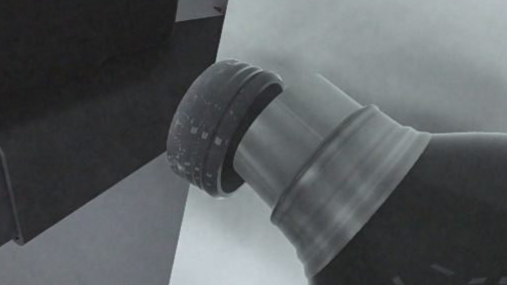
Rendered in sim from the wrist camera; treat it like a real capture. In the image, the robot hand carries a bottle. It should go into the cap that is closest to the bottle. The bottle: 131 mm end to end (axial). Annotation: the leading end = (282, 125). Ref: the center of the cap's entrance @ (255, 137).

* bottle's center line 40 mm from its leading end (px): (411, 242)
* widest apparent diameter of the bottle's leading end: 128 px
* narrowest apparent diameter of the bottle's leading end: 40 px
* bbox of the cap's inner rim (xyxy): [220, 82, 283, 193]
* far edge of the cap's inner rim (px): (269, 142)
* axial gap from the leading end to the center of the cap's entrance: 7 mm
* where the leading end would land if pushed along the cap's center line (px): (260, 115)

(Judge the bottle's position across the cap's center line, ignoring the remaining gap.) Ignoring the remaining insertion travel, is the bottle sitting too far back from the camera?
No.

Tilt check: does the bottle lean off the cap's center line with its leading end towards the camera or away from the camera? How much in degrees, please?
away, 5°

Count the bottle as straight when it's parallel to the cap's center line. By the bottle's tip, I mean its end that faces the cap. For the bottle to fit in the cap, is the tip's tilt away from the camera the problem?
Yes

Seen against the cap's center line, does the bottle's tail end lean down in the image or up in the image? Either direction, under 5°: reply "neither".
down

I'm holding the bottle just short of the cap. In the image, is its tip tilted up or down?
Up
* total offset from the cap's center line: 8 mm
